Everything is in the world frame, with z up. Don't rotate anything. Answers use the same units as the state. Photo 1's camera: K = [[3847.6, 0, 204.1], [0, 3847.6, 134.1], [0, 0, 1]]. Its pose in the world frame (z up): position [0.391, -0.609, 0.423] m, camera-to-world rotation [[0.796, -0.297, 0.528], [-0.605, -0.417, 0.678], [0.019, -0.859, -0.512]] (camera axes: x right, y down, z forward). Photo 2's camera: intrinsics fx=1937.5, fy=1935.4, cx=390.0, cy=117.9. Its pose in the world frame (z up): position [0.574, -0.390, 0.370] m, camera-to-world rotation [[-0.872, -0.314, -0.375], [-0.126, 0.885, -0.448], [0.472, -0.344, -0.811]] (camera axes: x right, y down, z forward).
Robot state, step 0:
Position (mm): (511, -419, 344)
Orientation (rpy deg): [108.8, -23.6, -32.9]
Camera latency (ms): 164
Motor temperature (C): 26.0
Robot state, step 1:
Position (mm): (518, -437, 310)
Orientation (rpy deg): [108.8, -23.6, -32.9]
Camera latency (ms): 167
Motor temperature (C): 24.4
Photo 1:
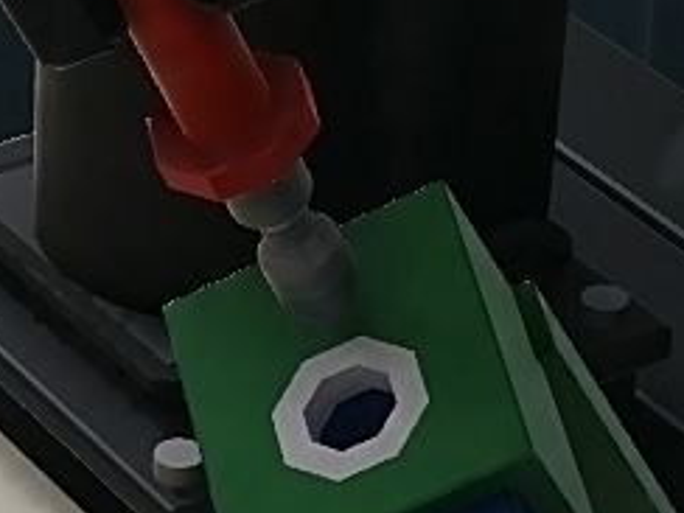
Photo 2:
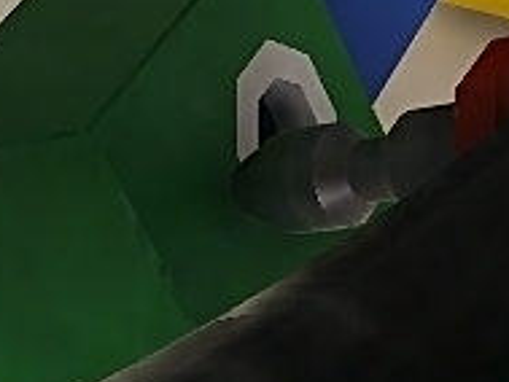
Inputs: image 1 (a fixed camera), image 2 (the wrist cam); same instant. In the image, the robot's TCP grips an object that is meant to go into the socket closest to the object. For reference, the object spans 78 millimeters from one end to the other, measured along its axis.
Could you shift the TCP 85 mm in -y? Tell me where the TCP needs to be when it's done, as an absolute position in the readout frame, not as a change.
(518, -522, 310)

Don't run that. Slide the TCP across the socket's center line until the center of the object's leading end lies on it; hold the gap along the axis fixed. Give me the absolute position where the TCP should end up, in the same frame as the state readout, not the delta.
(514, -443, 308)

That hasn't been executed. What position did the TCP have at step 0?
(511, -419, 344)
